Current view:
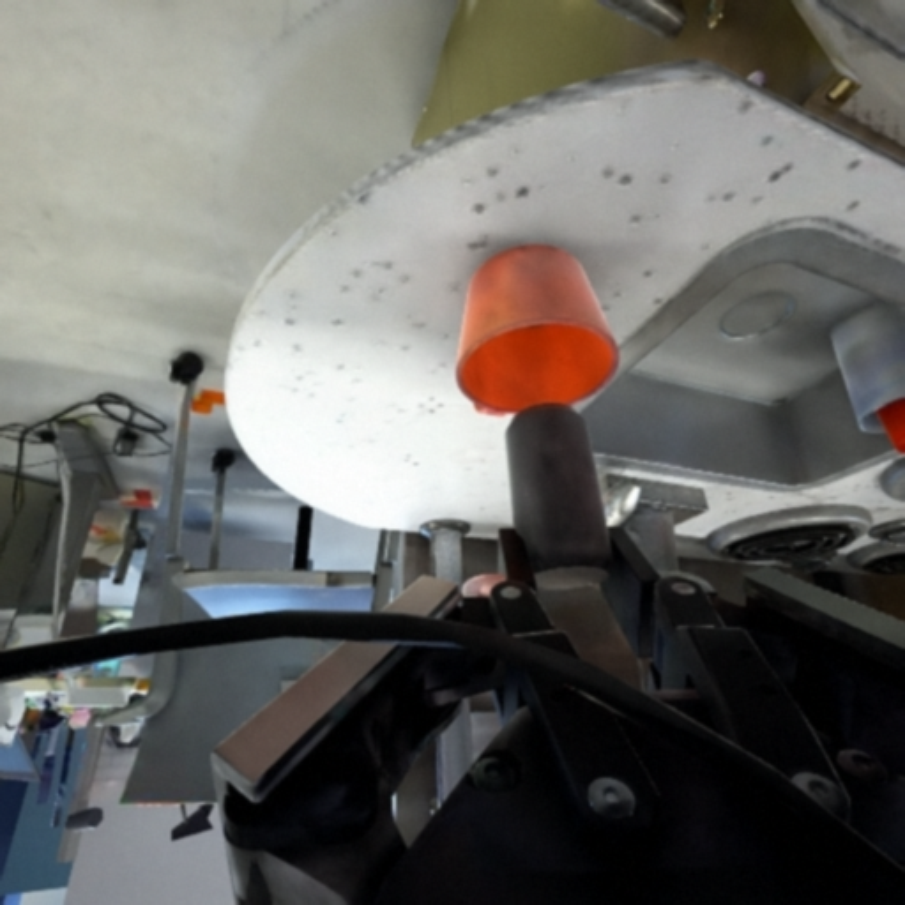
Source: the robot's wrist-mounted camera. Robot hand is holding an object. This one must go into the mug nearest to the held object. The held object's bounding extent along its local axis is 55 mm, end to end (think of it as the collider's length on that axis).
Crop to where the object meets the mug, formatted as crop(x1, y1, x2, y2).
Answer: crop(370, 200, 830, 660)
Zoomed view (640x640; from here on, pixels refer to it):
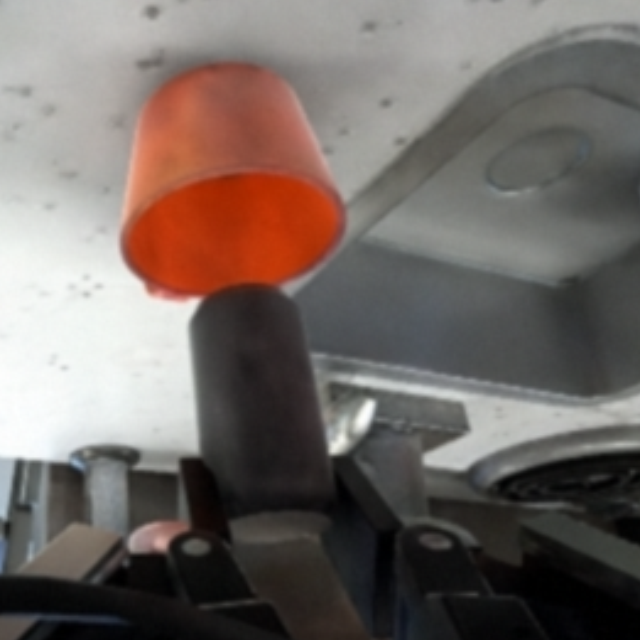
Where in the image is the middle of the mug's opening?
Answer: [231, 242]
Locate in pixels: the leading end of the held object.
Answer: [242, 310]
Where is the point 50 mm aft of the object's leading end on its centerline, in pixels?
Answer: [270, 506]
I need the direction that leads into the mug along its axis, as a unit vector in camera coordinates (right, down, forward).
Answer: [-0.03, -0.89, 0.45]
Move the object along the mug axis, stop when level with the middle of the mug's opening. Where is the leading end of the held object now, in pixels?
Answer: [235, 249]
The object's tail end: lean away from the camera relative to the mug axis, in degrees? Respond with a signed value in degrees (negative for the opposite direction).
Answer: -3
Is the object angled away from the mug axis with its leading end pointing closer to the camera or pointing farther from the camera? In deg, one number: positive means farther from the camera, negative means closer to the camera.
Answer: 3
